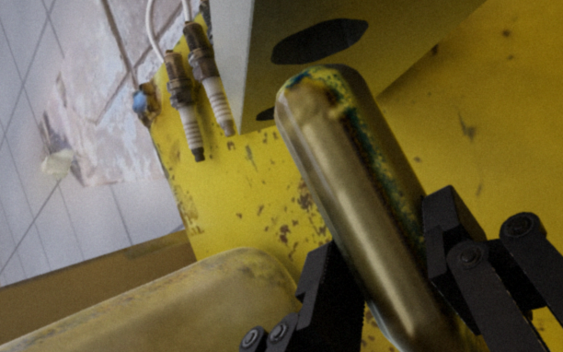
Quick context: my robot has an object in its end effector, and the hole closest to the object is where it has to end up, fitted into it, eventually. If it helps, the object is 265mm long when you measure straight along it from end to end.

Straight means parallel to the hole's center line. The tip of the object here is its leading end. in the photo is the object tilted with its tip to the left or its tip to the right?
left

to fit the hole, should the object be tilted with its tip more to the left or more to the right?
right

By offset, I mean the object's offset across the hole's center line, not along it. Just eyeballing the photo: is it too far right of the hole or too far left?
It's too far left.

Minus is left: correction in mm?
6.5 mm

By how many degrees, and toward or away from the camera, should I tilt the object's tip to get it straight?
5 degrees, toward the camera.

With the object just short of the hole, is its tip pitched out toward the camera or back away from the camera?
Back away from the camera

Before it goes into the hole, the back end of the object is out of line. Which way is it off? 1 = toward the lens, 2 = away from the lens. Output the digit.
1
